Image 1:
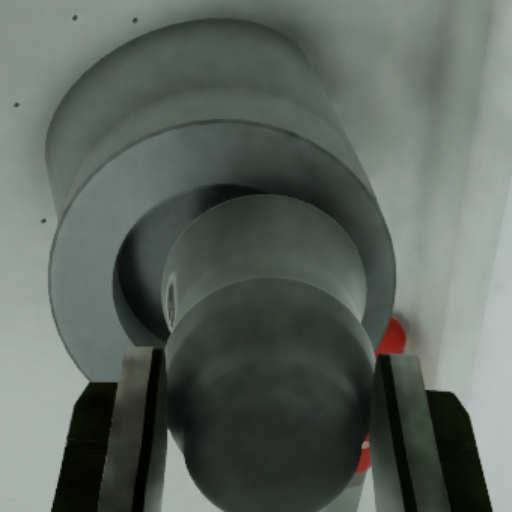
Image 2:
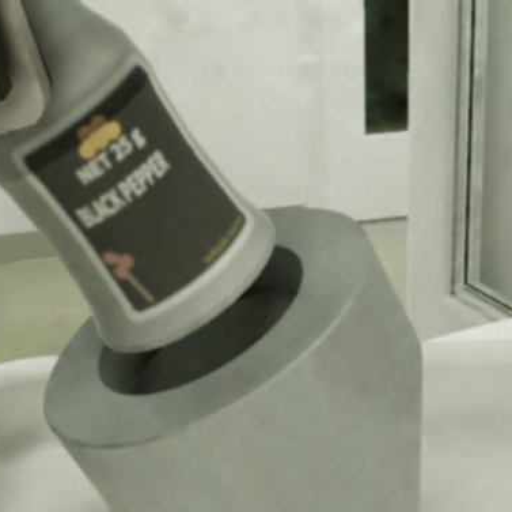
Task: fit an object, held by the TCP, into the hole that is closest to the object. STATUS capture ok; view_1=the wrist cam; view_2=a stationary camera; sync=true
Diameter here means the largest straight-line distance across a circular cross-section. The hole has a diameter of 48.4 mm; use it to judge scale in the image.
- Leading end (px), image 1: (263, 290)
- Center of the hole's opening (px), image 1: (223, 288)
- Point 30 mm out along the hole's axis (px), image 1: (224, 353)
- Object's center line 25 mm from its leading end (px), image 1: (266, 337)
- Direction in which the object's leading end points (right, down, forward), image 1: [-0.01, -0.29, 0.96]
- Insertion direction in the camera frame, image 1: [-0.03, -0.36, 0.93]
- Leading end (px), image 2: (188, 283)
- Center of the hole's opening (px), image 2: (197, 315)
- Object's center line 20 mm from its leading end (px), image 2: (136, 211)
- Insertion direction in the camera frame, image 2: [0.49, 0.76, 0.42]
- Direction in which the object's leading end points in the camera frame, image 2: [0.55, 0.72, 0.42]
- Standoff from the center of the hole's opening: 3.6 mm
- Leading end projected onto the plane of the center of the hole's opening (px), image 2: (196, 295)
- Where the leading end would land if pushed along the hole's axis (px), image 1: (263, 283)
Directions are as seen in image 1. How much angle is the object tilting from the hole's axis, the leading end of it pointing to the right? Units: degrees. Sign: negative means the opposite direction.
1
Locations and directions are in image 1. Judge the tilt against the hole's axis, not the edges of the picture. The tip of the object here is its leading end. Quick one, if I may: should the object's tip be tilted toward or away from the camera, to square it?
Toward
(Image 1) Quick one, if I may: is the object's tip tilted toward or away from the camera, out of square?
Away
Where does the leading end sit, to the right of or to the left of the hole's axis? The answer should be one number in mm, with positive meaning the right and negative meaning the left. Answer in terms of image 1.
8.8
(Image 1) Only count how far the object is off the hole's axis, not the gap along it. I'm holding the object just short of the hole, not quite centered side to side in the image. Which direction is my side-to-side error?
Rightward.
